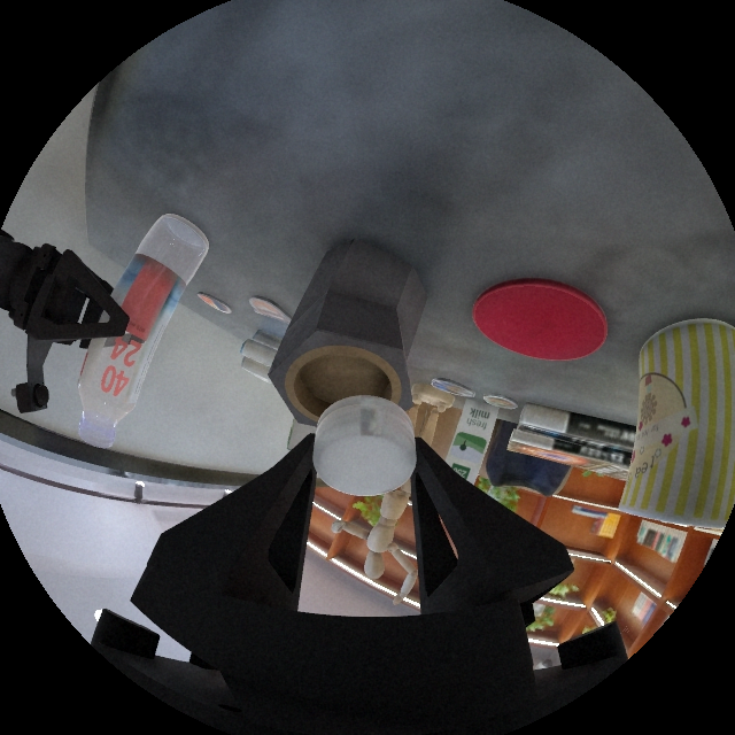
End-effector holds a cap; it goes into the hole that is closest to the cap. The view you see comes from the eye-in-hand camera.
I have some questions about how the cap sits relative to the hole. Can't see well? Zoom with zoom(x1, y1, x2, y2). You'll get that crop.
zoom(260, 310, 480, 530)
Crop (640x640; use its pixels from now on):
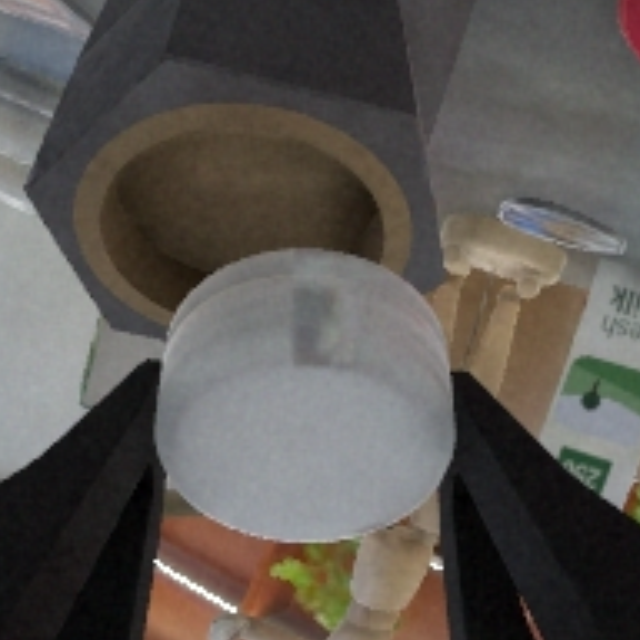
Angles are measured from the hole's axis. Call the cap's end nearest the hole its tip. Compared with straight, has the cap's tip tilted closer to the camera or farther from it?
Farther from the camera.
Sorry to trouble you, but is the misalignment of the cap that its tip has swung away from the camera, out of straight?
Yes
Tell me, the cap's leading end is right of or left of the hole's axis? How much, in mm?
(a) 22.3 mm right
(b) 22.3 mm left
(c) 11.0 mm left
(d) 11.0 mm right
d
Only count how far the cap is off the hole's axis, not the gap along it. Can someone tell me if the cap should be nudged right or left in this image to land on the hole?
It should be nudged left.
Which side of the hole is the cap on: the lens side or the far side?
the far side
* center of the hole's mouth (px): x=240, y=241
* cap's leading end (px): x=305, y=361
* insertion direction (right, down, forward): [0.01, -0.65, 0.76]
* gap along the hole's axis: 18.0 mm
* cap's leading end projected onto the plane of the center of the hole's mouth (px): x=307, y=271
